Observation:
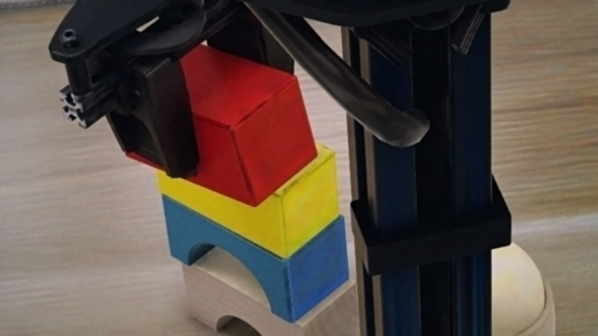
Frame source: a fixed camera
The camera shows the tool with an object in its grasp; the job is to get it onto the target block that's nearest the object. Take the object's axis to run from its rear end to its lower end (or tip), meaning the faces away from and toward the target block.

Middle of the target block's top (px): (242, 139)
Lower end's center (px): (221, 156)
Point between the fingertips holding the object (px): (210, 130)
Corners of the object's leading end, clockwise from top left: (124, 157), (189, 107), (321, 155), (255, 209)
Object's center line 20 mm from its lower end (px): (206, 105)
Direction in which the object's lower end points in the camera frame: [0.22, 0.79, 0.57]
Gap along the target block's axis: 2.4 cm
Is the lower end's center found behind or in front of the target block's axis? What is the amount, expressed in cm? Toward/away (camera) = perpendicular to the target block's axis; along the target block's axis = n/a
3.8 cm in front
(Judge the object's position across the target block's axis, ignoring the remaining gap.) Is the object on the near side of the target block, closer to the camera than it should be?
Yes
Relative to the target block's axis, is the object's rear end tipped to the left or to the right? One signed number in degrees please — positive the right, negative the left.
-8
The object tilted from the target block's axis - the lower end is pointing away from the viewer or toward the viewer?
Toward
